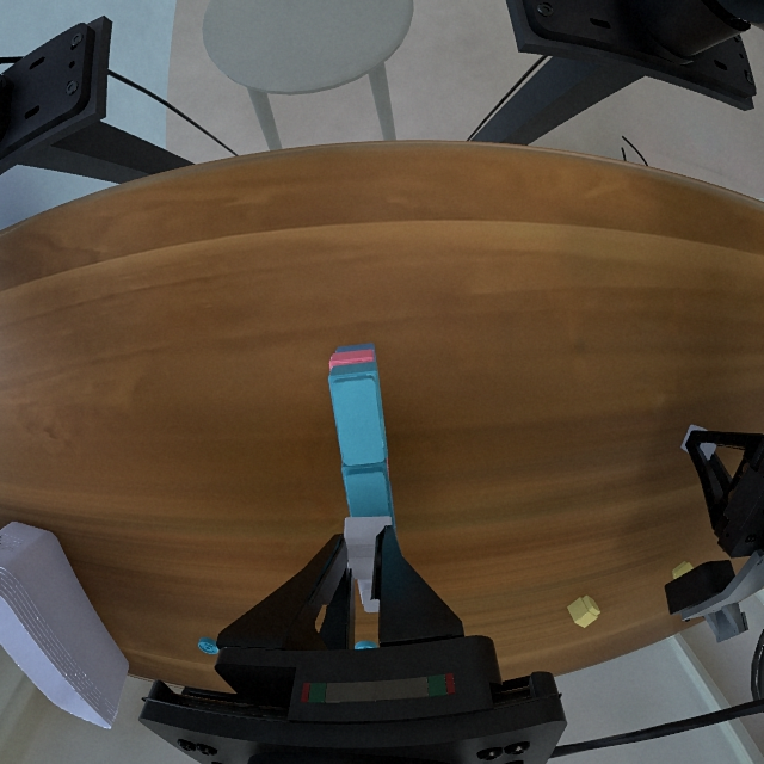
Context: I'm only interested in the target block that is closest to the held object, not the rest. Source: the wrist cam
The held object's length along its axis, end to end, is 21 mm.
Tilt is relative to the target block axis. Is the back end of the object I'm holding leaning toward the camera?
No.
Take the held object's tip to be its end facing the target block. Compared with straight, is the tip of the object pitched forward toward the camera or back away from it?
The tip is pitched forward toward the camera.
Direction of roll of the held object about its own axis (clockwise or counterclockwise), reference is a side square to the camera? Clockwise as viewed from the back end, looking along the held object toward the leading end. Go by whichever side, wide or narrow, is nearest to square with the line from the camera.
Counterclockwise
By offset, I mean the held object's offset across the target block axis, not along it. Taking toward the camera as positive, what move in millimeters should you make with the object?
8 mm
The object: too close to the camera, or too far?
Too far
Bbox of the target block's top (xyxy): [343, 471, 392, 541]
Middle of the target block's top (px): (369, 508)
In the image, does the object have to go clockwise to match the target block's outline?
No.
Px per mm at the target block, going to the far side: 1.8
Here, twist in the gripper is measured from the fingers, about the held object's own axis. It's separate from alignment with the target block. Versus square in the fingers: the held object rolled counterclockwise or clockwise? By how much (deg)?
Clockwise, 9°
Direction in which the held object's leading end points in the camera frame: [-0.02, -0.50, 0.86]
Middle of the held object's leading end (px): (369, 530)
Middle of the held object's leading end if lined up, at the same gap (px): (369, 516)
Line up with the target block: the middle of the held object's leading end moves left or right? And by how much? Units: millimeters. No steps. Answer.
0 mm
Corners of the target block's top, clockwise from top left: (343, 475), (384, 471), (392, 537), (356, 541)
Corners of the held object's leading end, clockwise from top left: (344, 516), (391, 515), (392, 542), (348, 544)
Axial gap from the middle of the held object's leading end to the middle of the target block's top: 6 mm
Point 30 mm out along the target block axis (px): (370, 553)
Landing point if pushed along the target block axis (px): (369, 522)
